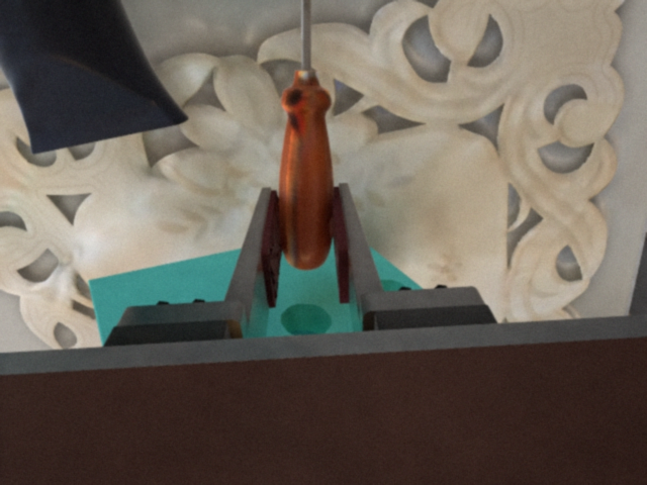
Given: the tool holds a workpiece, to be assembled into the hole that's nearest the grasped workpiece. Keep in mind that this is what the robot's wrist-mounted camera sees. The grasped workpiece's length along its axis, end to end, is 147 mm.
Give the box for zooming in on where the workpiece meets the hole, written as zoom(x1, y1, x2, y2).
zoom(130, 80, 510, 460)
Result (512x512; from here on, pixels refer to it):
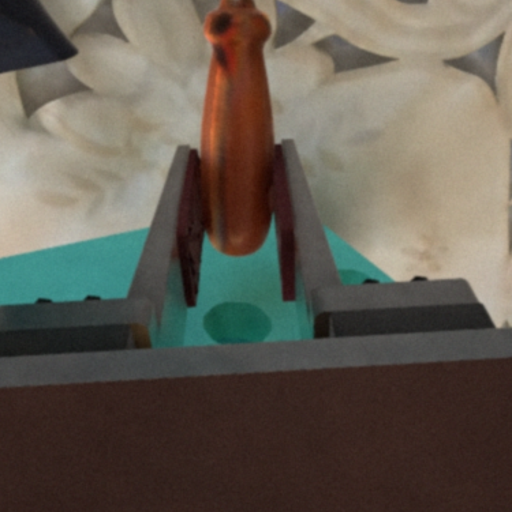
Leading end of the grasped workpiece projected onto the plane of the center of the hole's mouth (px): (230, 328)
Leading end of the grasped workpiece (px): (237, 250)
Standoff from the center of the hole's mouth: 28.9 mm

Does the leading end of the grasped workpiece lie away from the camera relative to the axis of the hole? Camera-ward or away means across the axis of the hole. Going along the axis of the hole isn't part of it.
No
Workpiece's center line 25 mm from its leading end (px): (237, 168)

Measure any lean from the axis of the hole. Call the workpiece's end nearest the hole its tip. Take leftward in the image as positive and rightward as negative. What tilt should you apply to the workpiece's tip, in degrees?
5°

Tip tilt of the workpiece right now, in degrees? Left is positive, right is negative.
-5°

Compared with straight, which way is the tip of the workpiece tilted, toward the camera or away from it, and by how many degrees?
Toward the camera, 6°

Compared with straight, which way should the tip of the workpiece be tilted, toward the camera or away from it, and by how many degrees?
Away from the camera, 6°
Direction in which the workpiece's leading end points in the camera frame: [-0.02, 0.92, 0.40]
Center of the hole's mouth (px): (237, 323)
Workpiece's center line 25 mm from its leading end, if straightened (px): (244, 172)
